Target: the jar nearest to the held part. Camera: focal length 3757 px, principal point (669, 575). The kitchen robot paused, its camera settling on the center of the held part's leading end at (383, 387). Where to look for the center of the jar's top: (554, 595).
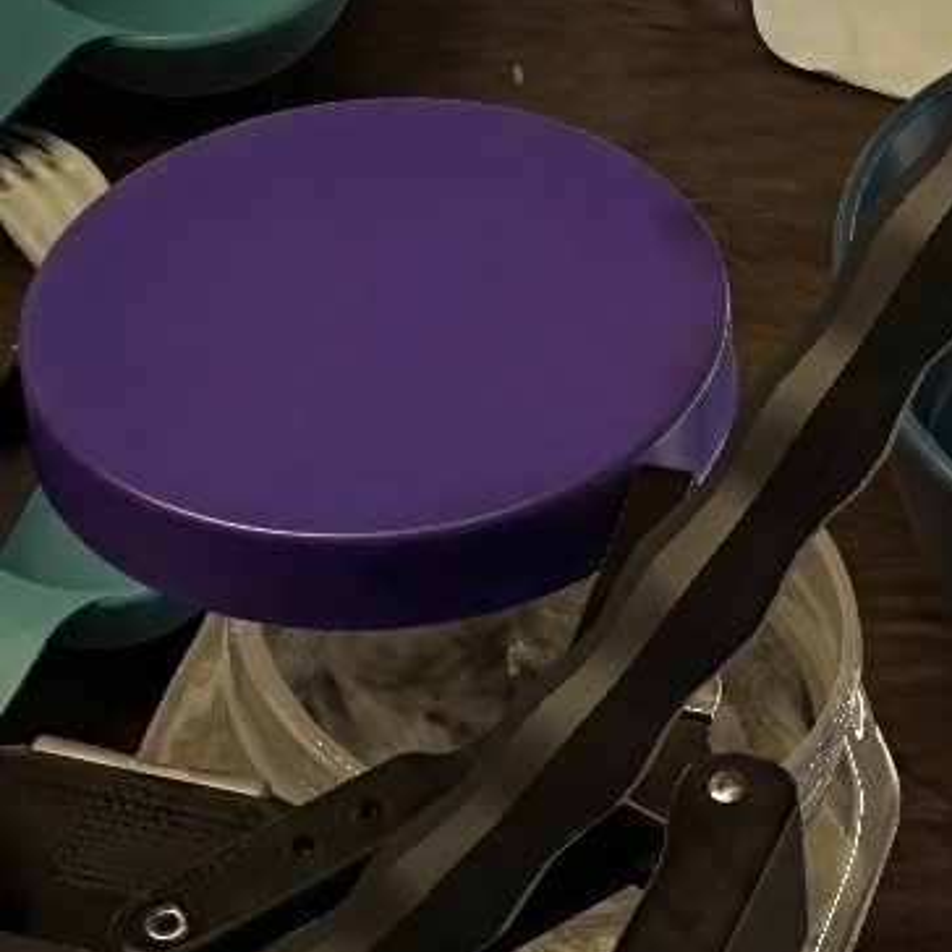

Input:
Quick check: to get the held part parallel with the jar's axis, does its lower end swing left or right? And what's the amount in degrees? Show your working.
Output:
Lower end at (383, 387)
10 mm back along its center line: (377, 328)
If it were straight, that would be at (391, 332)
The difference has a component of 15.1 px left
At about 7.65 px/mm, that's 15.1 / 7.65 = 2.0 mm
Its upper end leans asin(2.0 / 10) = 12° that way, so its lower end points right
Answer: 12 degrees left

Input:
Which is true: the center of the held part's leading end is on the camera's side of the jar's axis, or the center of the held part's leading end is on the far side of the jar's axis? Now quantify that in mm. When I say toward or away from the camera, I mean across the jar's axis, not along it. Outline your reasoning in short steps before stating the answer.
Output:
Lower end at (383, 387), jar at (554, 595)
Gap along the axis ≈ 21.5 mm
Pushed straight on, it lands at (366, 499)
Its miss has a component of 61.0 px away from the camera
Scale that way ≈ 5.26 px/mm
Offset = 61.0 / 5.26 = 11.6 mm
Answer: 11.6 mm to the far side

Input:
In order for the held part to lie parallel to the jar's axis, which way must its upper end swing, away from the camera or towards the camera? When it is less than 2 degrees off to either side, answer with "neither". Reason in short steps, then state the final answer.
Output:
Lower end at (383, 387)
10 mm back along its center line: (377, 328)
If it were straight, that would be at (391, 332)
The difference has a component of 2.5 px away from the camera
At about 5.18 px/mm, that's 2.5 / 5.18 = 0.5 mm
Its upper end leans asin(0.5 / 10) = 3° that way, so its lower end points towards the camera
Answer: towards

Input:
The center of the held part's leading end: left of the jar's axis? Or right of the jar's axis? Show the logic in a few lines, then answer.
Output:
Lower end at (383, 387), jar at (554, 595)
Gap along the axis ≈ 21.5 mm
Pushed straight on, it lands at (366, 499)
Its miss has a component of 202.5 px left
Scale that way ≈ 7.35 px/mm
Offset = 202.5 / 7.35 = 27.6 mm
Answer: left
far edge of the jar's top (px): (587, 381)
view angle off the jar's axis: 44 degrees
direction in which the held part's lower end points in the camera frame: [0.03, 0.74, 0.68]
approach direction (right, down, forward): [-0.17, 0.68, 0.71]
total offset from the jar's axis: 29.9 mm
